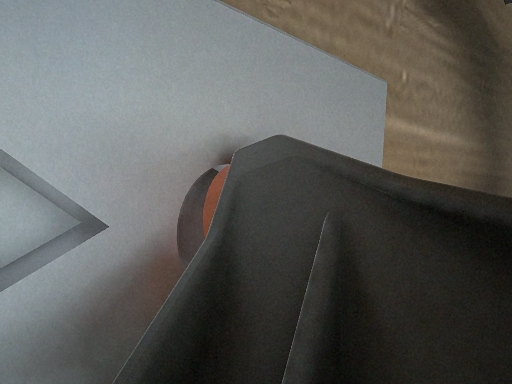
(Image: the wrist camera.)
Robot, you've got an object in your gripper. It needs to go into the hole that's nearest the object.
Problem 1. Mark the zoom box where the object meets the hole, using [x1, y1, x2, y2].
[80, 80, 370, 370]
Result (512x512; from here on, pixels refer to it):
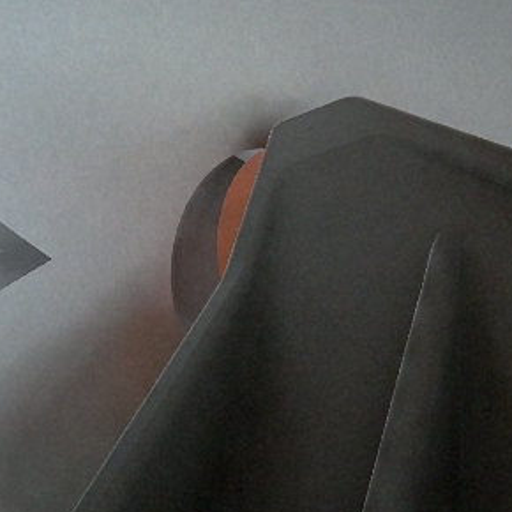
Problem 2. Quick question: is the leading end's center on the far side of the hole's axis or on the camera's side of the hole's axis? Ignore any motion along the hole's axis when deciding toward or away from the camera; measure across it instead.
far side
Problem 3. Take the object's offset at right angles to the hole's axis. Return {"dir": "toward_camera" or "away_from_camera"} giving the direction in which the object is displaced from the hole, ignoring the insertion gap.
{"dir": "away_from_camera"}
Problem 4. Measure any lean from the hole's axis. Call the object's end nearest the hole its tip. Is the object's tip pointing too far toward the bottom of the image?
Yes
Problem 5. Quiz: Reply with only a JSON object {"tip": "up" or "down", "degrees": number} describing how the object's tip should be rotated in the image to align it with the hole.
{"tip": "up", "degrees": 4}
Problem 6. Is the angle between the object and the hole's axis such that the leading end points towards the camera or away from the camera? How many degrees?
towards, 5 deg
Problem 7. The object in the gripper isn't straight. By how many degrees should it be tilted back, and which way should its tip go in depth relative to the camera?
5°, tip away from the camera
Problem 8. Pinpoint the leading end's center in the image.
(285, 245)
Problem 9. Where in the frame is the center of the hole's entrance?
(261, 264)
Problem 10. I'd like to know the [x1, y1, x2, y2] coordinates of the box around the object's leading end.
[216, 144, 343, 346]
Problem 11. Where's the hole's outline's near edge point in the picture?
(171, 256)
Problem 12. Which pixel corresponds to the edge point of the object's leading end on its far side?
(343, 252)
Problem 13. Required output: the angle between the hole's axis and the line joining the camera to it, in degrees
45 deg
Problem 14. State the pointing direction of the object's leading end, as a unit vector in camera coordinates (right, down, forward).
[-0.80, 0.02, 0.60]
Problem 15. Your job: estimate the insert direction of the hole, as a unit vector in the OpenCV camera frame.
[-0.74, -0.03, 0.67]
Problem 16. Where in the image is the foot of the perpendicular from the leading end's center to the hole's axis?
(276, 266)
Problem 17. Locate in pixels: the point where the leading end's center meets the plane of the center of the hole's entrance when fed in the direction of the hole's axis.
(270, 244)
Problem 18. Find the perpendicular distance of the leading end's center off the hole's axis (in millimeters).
3.2 mm
